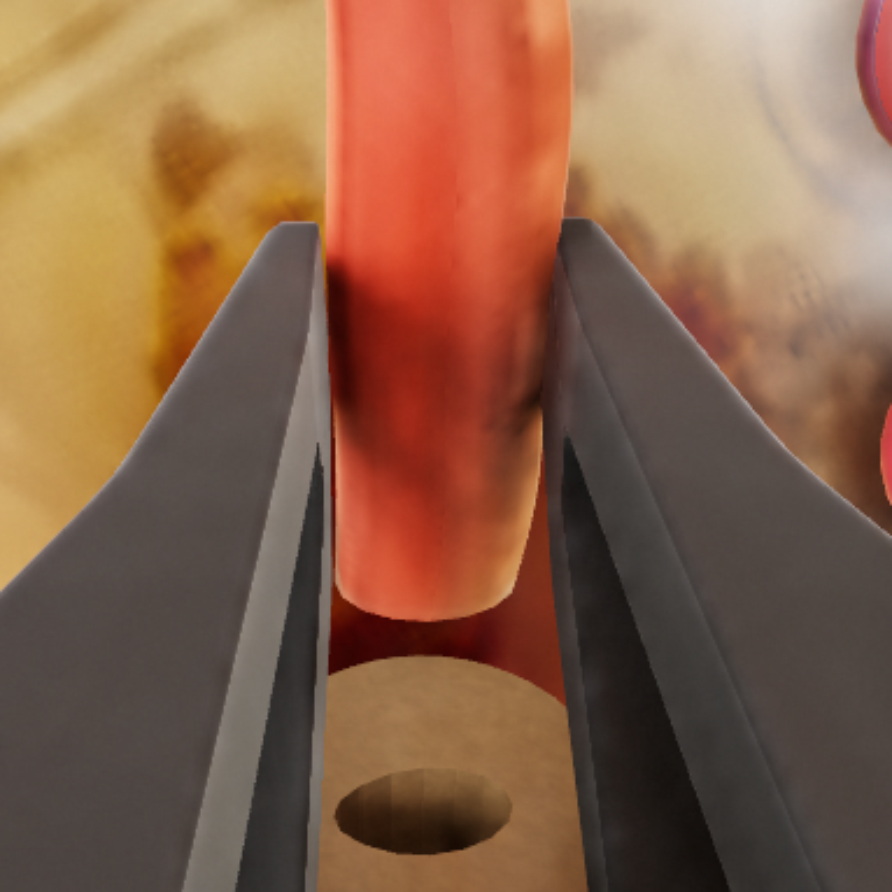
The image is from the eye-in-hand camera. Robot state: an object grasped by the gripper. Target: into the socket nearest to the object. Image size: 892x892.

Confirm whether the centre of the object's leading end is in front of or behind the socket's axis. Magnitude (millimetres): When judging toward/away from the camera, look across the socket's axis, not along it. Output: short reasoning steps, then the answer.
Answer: Leading end at x=432, y=588, socket at x=424, y=810
Gap along the axis ≈ 25.9 mm
Pushed straight in, it lands at x=426, y=766
Its miss has a component of 43.9 px away from the viewer
Scale that way ≈ 8.53 px/mm
Offset = 43.9 / 8.53 = 5.1 mm
=> behind, 5.1 mm

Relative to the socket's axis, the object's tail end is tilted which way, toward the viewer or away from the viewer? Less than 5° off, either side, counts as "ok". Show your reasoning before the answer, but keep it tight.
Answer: If it were straight, the object would be seen about 43° from end-on
It's seen about 30° from end-on
Its tail end leans 43 - 30 = 13° toward the viewer, so its leading end points away from the viewer
=> toward

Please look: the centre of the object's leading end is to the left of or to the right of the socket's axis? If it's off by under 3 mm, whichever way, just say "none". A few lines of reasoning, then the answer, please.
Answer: Leading end at x=432, y=588, socket at x=424, y=810
Gap along the axis ≈ 25.9 mm
Pushed straight in, it lands at x=426, y=766
Its miss has a component of 0.7 px to the right
Scale that way ≈ 10.14 px/mm
Offset = 0.7 / 10.14 = 0.1 mm
=> none

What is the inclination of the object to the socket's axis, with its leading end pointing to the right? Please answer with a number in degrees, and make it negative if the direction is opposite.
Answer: 0
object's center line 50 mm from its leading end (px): x=447, y=184
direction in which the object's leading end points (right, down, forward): [-0.05, 0.60, 0.79]
